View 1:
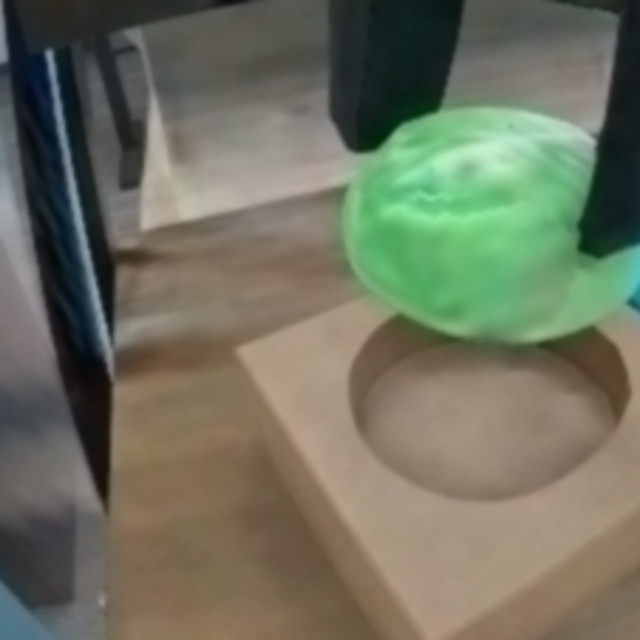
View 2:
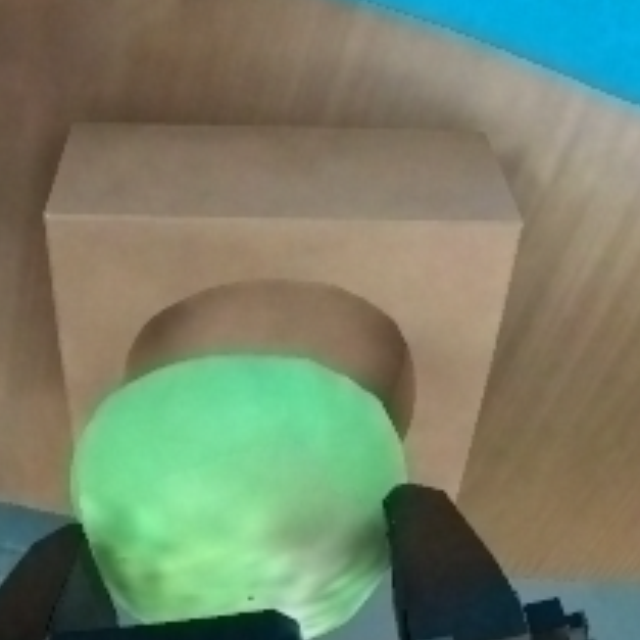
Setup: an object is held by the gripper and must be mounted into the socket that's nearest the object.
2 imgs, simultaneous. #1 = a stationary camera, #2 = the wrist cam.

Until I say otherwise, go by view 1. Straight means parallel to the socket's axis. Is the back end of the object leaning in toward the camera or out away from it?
away
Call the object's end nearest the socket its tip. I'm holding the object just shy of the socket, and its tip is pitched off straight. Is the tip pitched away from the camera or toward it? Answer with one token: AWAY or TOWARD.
TOWARD
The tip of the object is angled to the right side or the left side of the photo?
It is angled to the left side.
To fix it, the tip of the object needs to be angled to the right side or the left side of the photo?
It needs to be angled to the right side.
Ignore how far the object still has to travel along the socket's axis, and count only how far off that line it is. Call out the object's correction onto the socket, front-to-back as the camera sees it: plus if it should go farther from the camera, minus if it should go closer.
-8.3 mm
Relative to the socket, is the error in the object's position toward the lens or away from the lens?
Away from the lens
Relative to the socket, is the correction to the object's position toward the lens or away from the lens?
Toward the lens
